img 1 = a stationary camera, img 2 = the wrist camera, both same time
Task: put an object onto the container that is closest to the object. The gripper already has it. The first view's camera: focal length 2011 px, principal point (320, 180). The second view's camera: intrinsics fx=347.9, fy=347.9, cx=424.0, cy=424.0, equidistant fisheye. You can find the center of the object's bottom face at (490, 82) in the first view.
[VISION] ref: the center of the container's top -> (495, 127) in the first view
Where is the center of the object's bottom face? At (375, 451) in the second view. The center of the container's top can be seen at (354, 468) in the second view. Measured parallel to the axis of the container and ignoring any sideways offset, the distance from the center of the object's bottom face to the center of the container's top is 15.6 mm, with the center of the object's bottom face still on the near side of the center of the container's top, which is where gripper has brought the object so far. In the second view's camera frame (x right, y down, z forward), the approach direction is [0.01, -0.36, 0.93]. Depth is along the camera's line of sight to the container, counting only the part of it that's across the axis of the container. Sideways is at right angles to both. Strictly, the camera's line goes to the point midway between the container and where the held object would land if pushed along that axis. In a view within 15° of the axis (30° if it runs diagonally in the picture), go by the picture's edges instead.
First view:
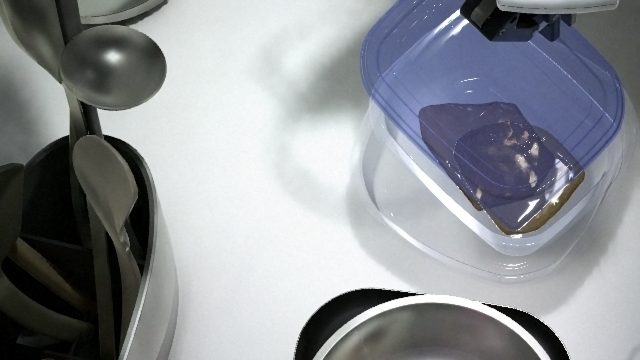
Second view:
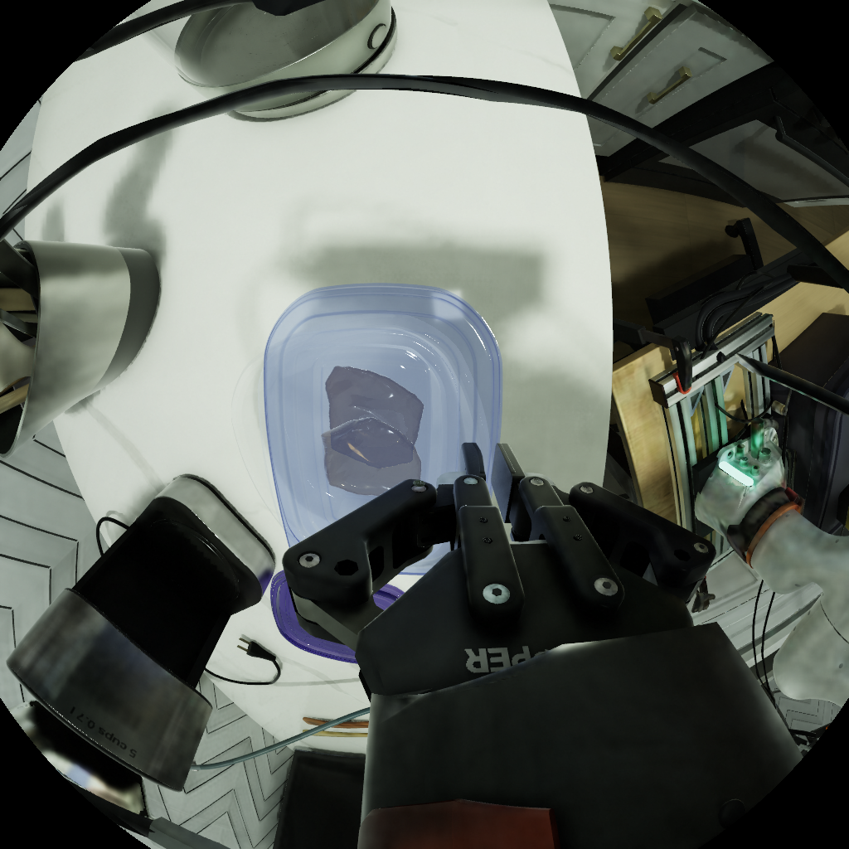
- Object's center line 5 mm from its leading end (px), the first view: (489, 79)
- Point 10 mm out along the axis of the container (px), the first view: (495, 121)
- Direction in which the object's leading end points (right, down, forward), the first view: [0.15, 0.32, 0.94]
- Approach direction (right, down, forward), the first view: [0.08, 0.35, 0.93]
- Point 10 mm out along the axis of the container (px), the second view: (351, 477)
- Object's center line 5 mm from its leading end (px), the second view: (373, 455)
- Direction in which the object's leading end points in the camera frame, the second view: [0.08, -0.33, 0.94]
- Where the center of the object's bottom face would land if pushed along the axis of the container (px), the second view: (379, 439)
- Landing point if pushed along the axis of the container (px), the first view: (490, 92)
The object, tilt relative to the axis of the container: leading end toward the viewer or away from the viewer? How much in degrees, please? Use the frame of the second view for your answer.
0°
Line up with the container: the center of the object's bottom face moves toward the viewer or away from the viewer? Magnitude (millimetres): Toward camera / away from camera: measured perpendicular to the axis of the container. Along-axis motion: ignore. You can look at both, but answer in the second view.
Away, 23.1 mm
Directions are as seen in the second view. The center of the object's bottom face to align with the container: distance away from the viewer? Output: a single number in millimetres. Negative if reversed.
23.1
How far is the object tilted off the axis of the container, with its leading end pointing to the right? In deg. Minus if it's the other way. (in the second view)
4
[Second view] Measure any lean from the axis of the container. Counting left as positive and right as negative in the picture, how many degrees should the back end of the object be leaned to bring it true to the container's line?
-4°
